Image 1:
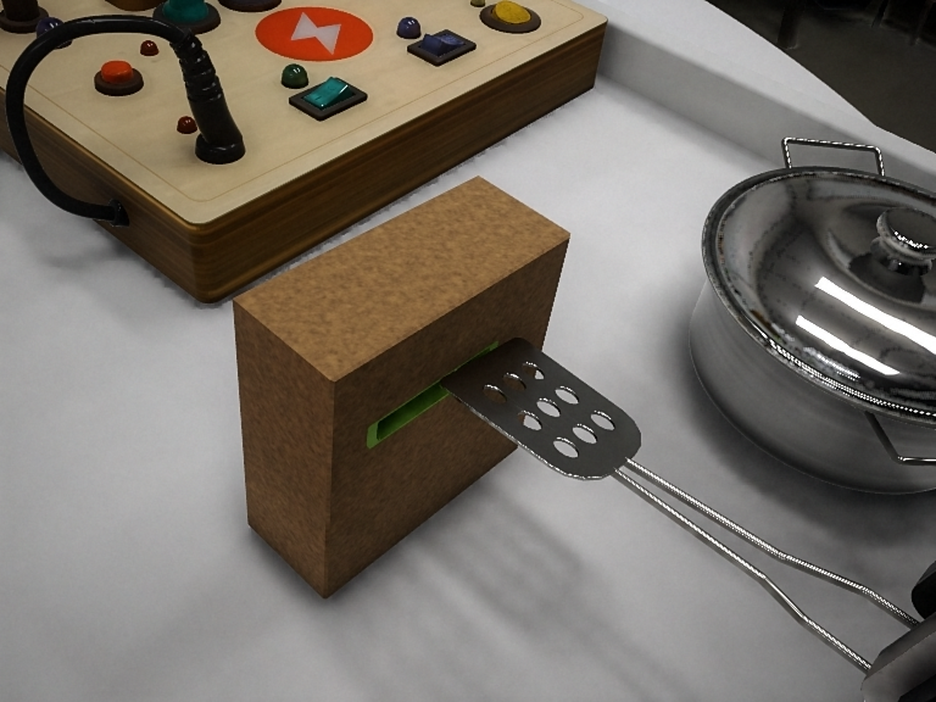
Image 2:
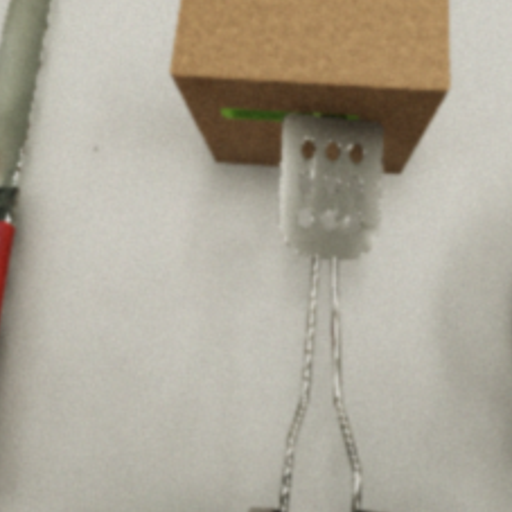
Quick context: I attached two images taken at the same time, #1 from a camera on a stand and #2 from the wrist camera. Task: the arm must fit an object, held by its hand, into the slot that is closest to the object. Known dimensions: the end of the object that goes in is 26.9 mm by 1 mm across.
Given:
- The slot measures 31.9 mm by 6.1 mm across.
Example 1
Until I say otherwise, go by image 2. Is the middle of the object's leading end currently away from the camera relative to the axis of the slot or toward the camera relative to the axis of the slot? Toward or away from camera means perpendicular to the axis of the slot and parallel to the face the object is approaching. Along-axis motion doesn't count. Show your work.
Image 2: leading end at [334, 117], slot at [289, 116]
Image 1: leading end at [478, 357], slot at [435, 392]
Let g be the gap along the axis, d the offset away from image 2's camera, and s the offset to the right in image 2
s ≈ 11.8 mm
In image 2 it looks -0.8 mm out along the axis: 0.93 g + 0.38 d - 0.02 s = -0.8
In image 1 it looks -11.0 mm across the axis (down is positive): 0.61 d - 0.79 s = -11.0
Solving: g = 0.5 mm, d = -2.8 mm
Answer: Toward
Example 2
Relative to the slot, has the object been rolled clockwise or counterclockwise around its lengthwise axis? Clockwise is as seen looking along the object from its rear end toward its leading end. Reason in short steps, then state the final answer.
Across its leading end, its midline runs from [284, 111] to [382, 122]
Matched to the slot, that would run from [284, 114] to [383, 119]
So it's rolled about 8° clockwise
Answer: Clockwise
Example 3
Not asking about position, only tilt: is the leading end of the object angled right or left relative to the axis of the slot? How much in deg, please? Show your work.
Leading end at [334, 117]
50 mm back along its center line: [325, 313]
If it were straight, that would be at [323, 313]
The difference has a component of 1.3 px right
At about 4.25 px/mm, that's 1.3 / 4.25 = 0.3 mm
Its rear end leans asin(0.3 / 50) = 0° that way
Answer: 0°
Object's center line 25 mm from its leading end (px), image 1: [573, 426]
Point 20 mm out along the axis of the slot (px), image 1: [510, 451]
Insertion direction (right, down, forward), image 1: [-0.73, -0.54, 0.43]
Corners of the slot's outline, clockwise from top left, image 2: [229, 109], [349, 116], [348, 124], [232, 117]
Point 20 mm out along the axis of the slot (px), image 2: [284, 188]
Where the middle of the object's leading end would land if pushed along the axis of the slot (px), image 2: [334, 115]
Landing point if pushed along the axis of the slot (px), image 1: [476, 356]
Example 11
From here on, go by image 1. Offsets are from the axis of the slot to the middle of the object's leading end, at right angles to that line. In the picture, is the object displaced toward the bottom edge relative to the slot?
No
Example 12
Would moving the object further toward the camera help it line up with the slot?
Yes
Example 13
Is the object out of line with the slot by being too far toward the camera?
No
